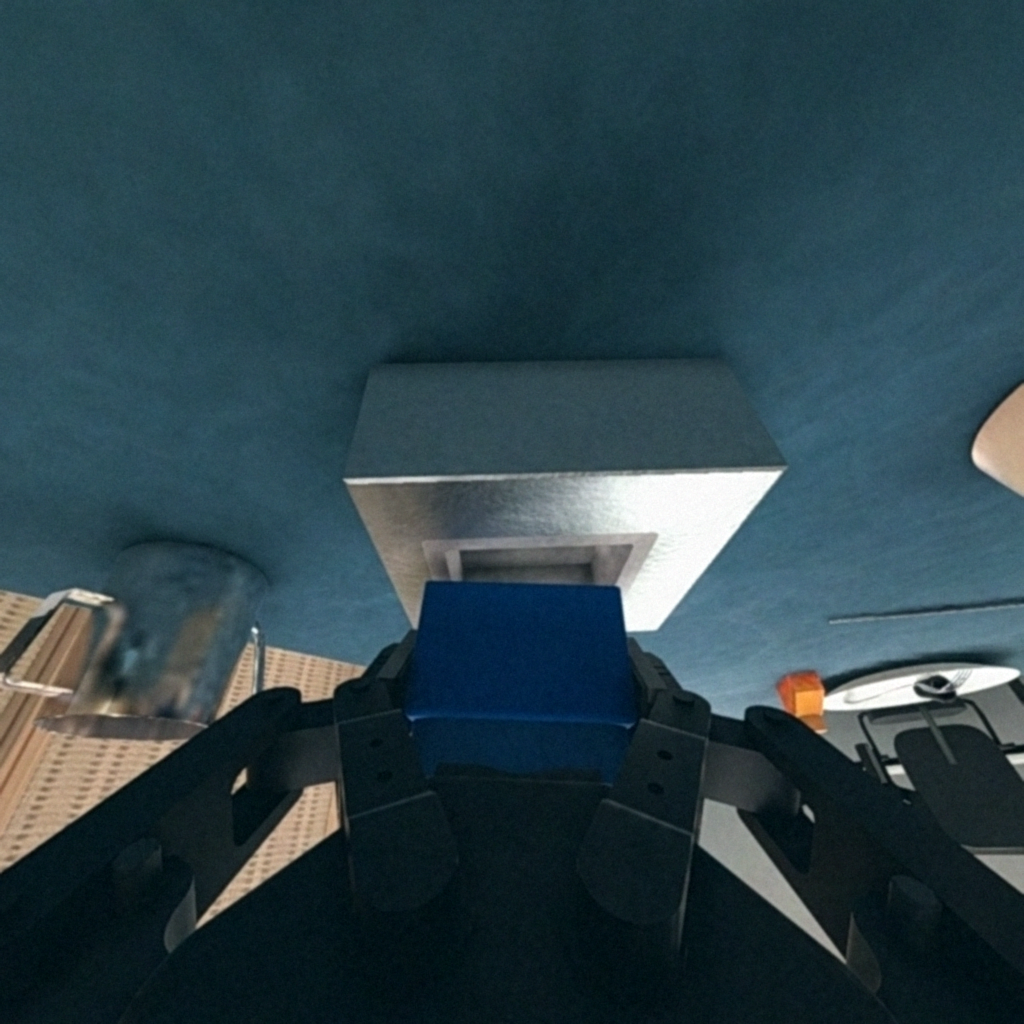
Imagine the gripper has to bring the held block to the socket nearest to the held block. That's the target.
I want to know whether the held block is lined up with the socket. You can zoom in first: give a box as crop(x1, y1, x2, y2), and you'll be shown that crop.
crop(270, 460, 670, 860)
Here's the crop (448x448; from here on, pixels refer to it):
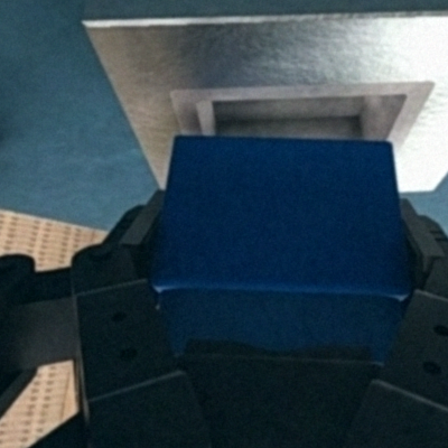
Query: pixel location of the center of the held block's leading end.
[281, 178]
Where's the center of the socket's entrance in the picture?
[296, 145]
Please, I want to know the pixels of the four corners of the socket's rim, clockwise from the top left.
[195, 101], [408, 93], [369, 176], [213, 183]
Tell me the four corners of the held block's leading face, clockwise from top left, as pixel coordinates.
[172, 134], [394, 140], [360, 211], [200, 206]
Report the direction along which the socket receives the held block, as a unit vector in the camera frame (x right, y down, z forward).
[-0.05, -0.80, 0.59]
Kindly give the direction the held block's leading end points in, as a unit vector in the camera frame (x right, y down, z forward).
[0.03, -0.81, 0.58]
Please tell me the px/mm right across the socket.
2.8
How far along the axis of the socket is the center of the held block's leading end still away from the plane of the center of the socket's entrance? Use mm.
11.7 mm
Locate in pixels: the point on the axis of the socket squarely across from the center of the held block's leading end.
[299, 176]
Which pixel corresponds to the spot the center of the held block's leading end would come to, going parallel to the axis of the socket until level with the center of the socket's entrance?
[279, 147]
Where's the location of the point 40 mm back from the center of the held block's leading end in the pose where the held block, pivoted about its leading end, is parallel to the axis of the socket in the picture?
[290, 311]
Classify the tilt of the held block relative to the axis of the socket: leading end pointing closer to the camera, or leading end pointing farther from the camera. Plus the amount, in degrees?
0°
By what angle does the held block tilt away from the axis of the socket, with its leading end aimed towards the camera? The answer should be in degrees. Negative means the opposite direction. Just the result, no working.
0
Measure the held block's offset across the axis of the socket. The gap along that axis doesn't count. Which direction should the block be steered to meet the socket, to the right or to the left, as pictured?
It should be steered to the right.
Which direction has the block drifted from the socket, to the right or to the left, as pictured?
It has drifted to the left.
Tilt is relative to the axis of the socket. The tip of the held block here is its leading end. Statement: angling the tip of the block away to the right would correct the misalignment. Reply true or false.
false
